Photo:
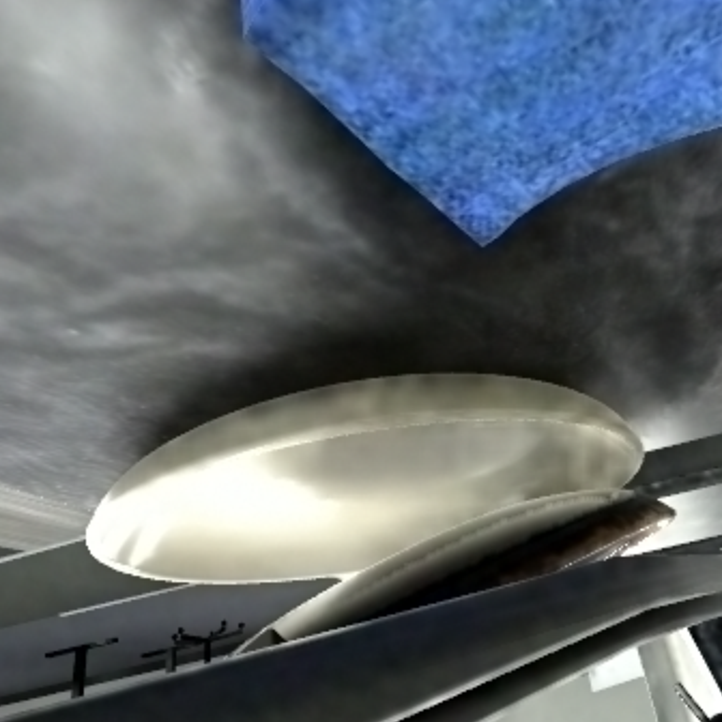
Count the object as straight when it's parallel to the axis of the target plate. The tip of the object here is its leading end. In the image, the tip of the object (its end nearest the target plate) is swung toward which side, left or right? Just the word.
left

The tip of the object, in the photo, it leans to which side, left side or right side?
left
